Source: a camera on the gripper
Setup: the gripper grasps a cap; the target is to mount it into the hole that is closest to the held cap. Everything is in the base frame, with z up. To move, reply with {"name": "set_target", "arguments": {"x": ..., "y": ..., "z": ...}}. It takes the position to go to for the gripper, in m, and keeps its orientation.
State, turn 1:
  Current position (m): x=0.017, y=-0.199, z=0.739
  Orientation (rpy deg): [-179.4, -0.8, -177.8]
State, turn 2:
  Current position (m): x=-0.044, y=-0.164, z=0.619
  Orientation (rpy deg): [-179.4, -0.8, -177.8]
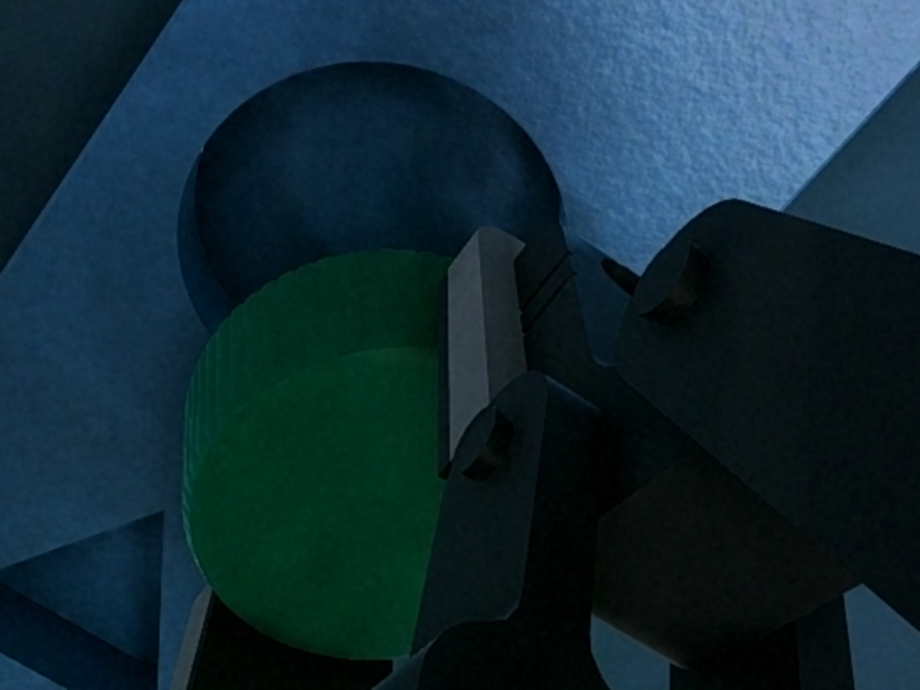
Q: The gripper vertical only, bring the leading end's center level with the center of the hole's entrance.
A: {"name": "set_target", "arguments": {"x": -0.044, "y": -0.164, "z": 0.613}}

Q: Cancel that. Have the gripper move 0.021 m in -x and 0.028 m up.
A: {"name": "set_target", "arguments": {"x": -0.065, "y": -0.164, "z": 0.647}}
